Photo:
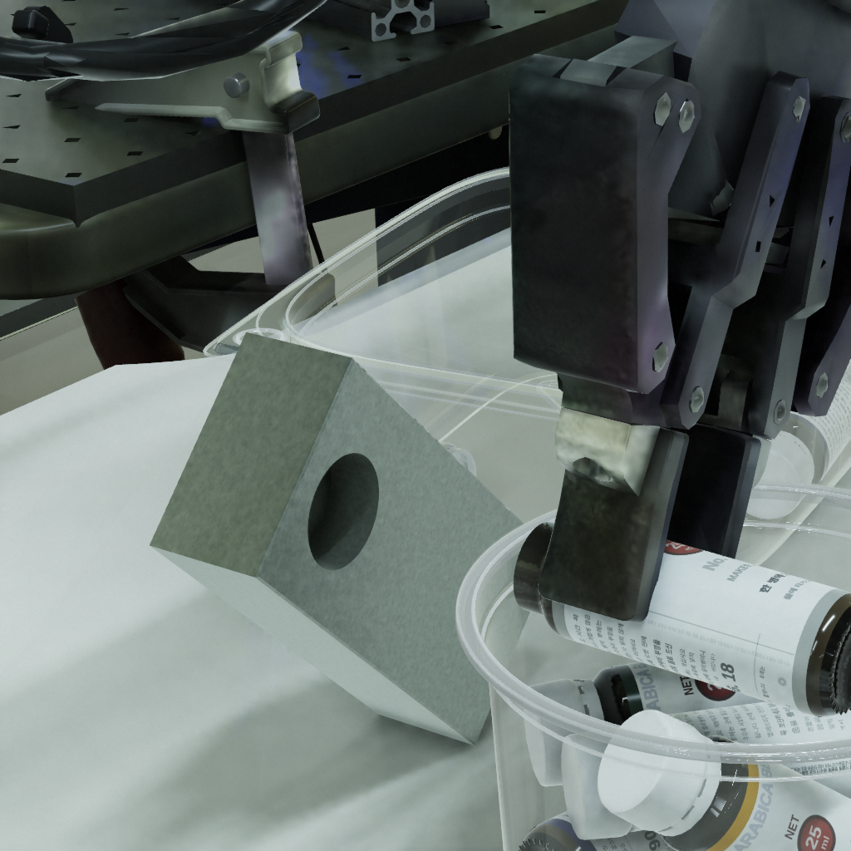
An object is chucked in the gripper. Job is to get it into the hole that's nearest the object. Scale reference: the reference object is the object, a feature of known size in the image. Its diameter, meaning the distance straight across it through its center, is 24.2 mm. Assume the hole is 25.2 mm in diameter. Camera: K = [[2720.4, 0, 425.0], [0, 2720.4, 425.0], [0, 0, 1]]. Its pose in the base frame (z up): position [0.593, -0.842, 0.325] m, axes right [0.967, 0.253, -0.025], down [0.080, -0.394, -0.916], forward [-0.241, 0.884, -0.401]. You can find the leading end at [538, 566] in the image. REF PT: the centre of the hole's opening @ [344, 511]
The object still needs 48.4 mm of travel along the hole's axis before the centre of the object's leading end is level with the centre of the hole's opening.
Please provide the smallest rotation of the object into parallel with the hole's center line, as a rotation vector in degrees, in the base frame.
[0, -1, 0]
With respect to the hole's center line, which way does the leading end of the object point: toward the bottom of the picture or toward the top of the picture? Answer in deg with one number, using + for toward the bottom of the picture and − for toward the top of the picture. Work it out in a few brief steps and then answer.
Leading end at [538, 566]
50 mm back along its center line: [759, 632]
If it were straight, that would be at [760, 628]
The difference has a component of 4.4 px toward the bottom of the picture
At about 5.27 px/mm, that's 4.4 / 5.27 = 0.8 mm
Its back end leans asin(0.8 / 50) = 1° that way, so its leading end points toward the top of the picture
Answer: -1
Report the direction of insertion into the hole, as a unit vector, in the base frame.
[-0.94, 0.34, 0.00]
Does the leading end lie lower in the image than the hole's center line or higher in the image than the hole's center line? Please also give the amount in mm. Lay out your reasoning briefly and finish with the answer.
Leading end at [538, 566], hole at [344, 511]
Gap along the axis ≈ 48.4 mm
Pushed straight in, it lands at [342, 511]
Its miss has a component of 0.0 px toward the top of the picture
Scale that way ≈ 4.79 px/mm
Offset = 0.0 / 4.79 = 0.0 mm
Answer: 0.0 mm
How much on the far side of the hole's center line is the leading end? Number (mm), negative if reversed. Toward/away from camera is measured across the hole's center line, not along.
-0.5
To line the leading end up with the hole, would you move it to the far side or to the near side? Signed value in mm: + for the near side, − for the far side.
-0.5
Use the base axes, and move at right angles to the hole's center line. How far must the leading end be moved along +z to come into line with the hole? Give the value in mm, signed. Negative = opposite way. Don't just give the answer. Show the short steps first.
Move toward the bottom of the picture ≈ 0.0 mm, along [-0.17, -0.48, -0.86]
Move to the far side ≈ 0.5 mm, along [0.29, 0.81, -0.51]
z: 0.0 × -0.86 + 0.5 × -0.51 = -0.3 mm
Answer: -0.3
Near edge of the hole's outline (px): [311, 502]
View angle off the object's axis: 61°
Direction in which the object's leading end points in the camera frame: [-0.82, -0.23, 0.53]
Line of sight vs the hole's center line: 57°
